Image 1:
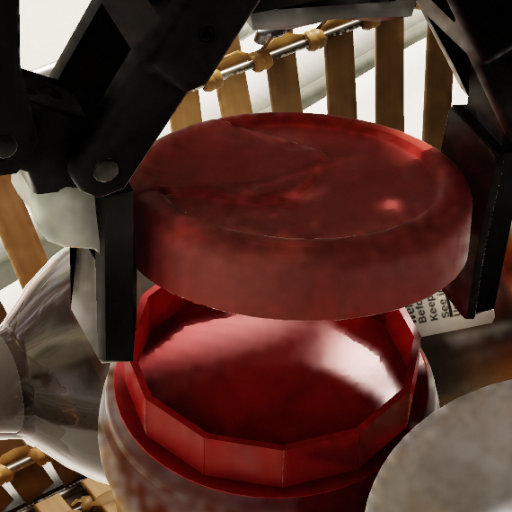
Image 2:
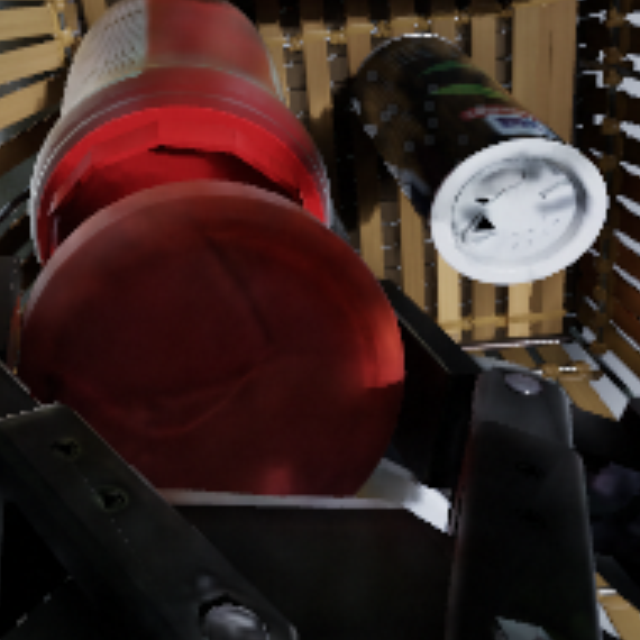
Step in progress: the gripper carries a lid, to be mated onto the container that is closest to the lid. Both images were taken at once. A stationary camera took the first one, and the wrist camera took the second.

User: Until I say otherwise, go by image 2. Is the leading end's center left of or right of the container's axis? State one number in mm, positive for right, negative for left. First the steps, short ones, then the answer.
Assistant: Leading end at (199, 354), container at (178, 264)
Gap along the axis ≈ 26.8 mm
Pushed straight on, it lands at (193, 272)
Its miss has a component of 14.1 px right
Scale that way ≈ 4.79 px/mm
Offset = 14.1 / 4.79 = 2.9 mm
So: 2.9
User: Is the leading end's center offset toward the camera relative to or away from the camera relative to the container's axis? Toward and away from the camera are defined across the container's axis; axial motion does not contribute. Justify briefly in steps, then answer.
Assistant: Image 2: leading end at (199, 354), container at (178, 264)
Image 1: leading end at (295, 240), container at (273, 340)
Let g be the gap along the axis, d the offset away from image 2's camera, and s the offset to the right in image 2
s ≈ 2.9 mm
In image 2 it looks 16.1 mm out along the axis: 0.54 g + 0.84 d - 0.01 s = 16.1
In image 1 it looks 19.0 mm out along the axis: 0.72 g - 0.6 d + 0.35 s = 19.0
Solving: g = 26.7 mm, d = 2.0 mm
So: away
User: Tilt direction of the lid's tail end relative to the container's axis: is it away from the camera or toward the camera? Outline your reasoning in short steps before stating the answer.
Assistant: Leading end at (199, 354)
10 mm back along its center line: (209, 380)
If it were straight, that would be at (201, 393)
The difference has a component of 10.7 px toward the camera
At about 4.7 px/mm, that's 10.7 / 4.7 = 2.3 mm
Its tail end leans asin(2.3 / 10) = 13° that way, so its leading end points away from the camera
So: toward
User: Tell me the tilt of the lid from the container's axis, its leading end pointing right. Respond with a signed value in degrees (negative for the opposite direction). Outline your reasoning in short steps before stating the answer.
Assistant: Leading end at (199, 354)
10 mm back along its center line: (209, 380)
If it were straight, that would be at (201, 393)
The difference has a component of 8.3 px right
At about 6.01 px/mm, that's 8.3 / 6.01 = 1.4 mm
Its tail end leans asin(1.4 / 10) = 8° that way, so its leading end points left
So: -8
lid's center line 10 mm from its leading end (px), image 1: (297, 191)
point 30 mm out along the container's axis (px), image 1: (276, 225)
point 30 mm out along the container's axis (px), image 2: (182, 357)
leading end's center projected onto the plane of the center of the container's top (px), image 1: (291, 341)
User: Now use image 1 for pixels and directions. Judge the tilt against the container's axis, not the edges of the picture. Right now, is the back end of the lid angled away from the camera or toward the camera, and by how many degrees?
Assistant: Away from the camera, 15 degrees
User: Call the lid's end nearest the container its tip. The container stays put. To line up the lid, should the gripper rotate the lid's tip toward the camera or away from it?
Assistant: Rotate the tip 15° away from the camera.
